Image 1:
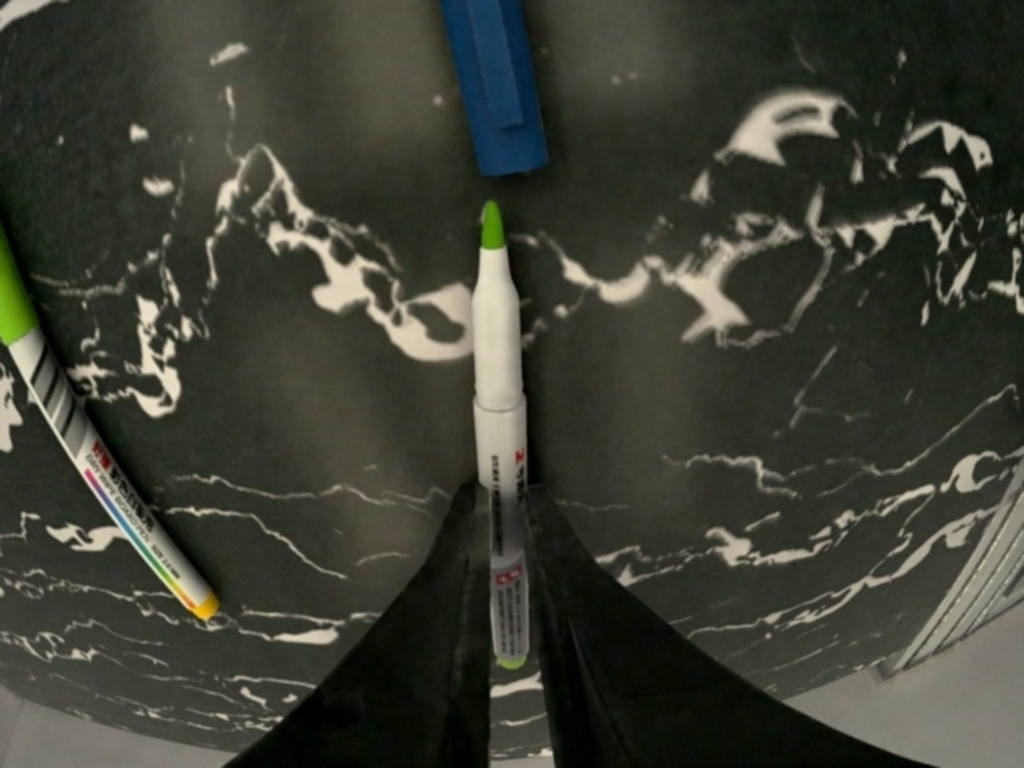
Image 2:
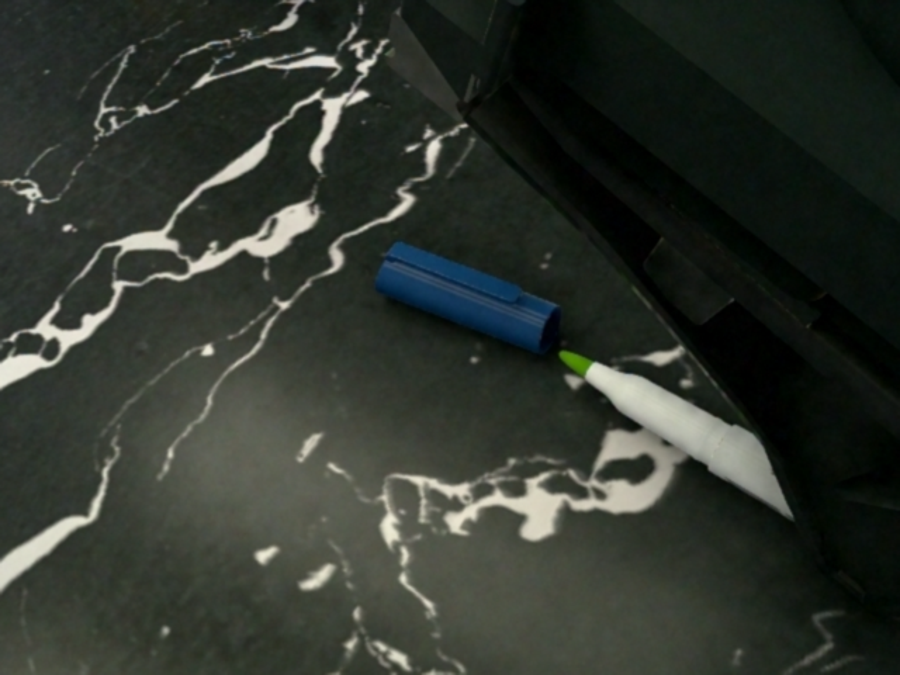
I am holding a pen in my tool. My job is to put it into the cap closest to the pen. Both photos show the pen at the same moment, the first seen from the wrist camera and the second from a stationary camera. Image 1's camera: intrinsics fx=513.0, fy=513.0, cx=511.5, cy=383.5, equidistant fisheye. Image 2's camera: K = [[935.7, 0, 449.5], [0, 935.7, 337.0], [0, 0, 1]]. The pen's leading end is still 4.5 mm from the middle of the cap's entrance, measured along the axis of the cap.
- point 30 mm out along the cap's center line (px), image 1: (546, 334)
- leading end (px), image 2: (559, 352)
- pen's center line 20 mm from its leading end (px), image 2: (643, 401)

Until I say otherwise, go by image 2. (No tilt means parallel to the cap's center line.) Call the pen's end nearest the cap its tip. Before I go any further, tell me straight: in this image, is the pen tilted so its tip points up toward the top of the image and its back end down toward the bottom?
Yes

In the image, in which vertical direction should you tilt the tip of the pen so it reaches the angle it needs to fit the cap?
Down
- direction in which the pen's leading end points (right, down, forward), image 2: [-0.76, -0.47, 0.45]
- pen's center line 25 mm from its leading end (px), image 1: (497, 341)

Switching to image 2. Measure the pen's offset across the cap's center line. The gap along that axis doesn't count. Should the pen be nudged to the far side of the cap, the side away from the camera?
Yes
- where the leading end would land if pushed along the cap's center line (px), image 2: (540, 345)
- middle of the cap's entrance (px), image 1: (514, 167)

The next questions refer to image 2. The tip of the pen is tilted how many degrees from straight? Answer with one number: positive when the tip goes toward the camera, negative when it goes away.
-5°

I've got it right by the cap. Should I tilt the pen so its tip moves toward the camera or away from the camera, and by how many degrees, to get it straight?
Tip toward the camera, 5°
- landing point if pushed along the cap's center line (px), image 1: (485, 174)
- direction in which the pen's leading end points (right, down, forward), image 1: [-0.02, -0.86, -0.52]
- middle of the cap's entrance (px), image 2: (550, 330)
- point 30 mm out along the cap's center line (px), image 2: (687, 383)
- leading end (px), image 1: (491, 201)
